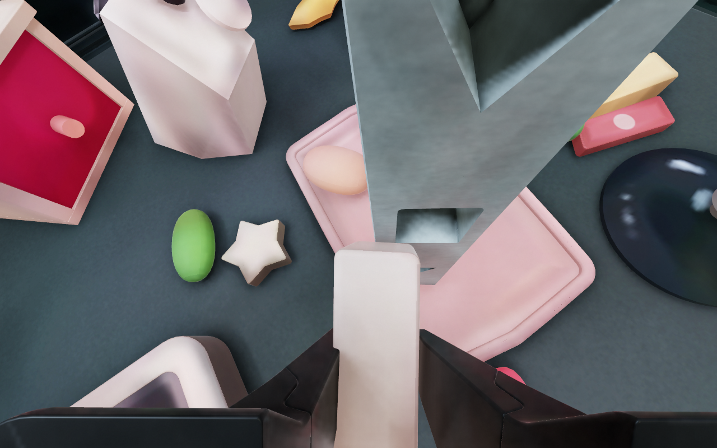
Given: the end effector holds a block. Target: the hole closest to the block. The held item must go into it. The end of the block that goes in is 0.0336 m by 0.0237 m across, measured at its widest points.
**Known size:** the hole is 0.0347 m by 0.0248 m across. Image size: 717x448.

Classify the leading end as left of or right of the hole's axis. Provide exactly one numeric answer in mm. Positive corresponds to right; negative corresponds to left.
-17
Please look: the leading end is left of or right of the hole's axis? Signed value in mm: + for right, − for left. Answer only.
-17
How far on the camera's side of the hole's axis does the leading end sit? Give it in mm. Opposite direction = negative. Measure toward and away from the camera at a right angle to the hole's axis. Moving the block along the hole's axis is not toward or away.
+7
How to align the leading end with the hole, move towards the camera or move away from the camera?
away
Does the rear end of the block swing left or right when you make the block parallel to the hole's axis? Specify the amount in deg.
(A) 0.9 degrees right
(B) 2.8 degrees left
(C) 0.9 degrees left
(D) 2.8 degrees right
D
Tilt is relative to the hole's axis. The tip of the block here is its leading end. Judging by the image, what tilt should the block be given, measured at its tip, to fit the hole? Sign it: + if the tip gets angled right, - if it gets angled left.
-2.8°
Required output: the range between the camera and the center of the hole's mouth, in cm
10.4 cm
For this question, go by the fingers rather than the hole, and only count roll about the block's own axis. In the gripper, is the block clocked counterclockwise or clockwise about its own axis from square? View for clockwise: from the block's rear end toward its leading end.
counterclockwise
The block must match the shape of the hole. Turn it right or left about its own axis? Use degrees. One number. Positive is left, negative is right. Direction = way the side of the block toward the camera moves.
-2.1
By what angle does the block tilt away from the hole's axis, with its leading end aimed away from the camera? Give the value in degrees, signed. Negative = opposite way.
-21.5
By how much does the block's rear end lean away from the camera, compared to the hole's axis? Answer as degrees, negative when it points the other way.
+21.5
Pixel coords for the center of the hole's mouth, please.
[432, 228]
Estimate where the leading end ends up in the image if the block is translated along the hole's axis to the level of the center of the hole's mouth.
[380, 222]
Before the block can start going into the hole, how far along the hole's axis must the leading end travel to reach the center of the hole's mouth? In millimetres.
8 mm
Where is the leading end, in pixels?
[379, 244]
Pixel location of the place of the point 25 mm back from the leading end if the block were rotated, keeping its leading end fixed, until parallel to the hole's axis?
[379, 327]
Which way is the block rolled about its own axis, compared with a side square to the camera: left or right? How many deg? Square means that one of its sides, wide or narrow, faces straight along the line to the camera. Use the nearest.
3.8 degrees left
